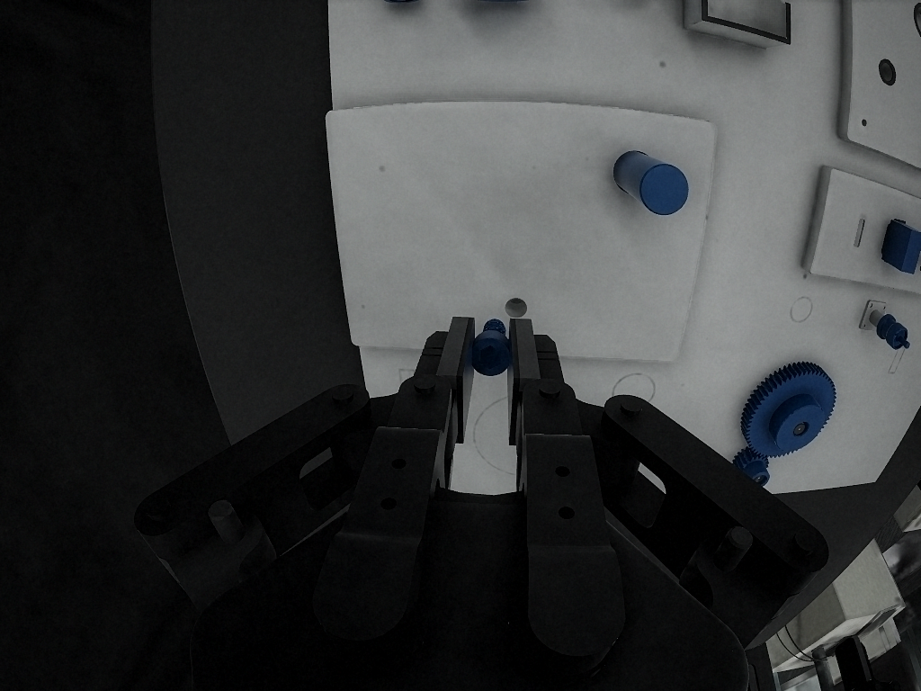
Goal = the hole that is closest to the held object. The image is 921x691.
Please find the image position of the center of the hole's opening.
(515, 308)
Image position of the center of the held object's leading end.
(494, 329)
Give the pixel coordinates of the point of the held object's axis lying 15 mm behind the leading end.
(492, 343)
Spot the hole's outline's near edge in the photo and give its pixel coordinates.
(516, 298)
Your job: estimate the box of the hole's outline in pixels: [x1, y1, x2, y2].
[505, 298, 526, 317]
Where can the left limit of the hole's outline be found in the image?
(505, 307)
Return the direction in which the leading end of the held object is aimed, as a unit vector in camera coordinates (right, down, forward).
[0.12, -0.34, 0.93]
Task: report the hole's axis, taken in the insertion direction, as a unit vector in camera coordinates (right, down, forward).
[0.13, -0.50, 0.85]
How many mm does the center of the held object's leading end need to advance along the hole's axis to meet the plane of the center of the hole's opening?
24.4 mm
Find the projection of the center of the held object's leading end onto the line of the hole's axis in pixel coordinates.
(514, 336)
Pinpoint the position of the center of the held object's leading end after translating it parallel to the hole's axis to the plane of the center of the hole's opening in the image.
(498, 301)
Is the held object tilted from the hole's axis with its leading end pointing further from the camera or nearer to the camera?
Further
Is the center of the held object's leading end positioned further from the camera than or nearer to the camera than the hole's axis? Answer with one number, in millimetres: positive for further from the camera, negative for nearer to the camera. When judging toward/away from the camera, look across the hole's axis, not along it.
-2.3
